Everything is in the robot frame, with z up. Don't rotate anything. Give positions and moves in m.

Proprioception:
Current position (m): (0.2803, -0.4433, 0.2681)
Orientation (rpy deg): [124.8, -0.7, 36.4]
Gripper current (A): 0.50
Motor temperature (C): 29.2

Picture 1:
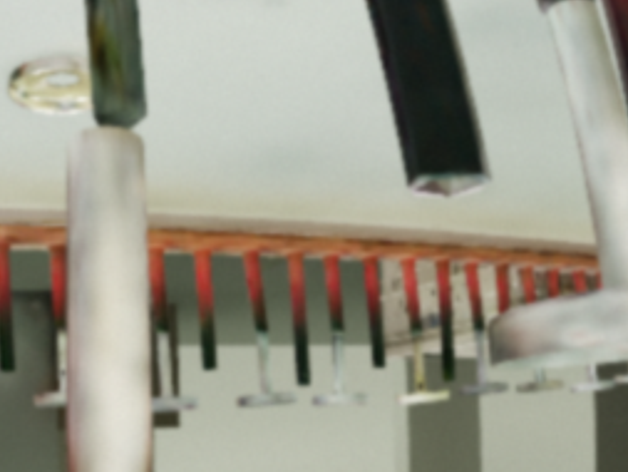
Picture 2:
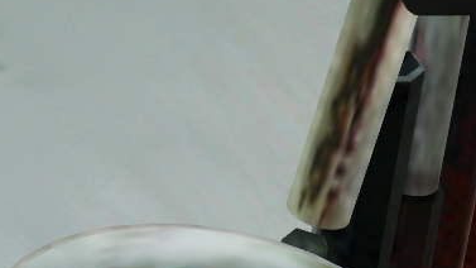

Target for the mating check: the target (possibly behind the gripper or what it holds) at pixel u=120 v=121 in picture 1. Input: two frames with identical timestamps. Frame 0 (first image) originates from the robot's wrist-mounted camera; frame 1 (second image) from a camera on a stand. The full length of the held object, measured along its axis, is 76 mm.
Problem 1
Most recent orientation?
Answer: [124.8, -0.7, 36.4]

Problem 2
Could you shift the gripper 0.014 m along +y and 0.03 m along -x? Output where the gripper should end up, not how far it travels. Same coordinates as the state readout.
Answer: (0.2503, -0.4293, 0.2681)
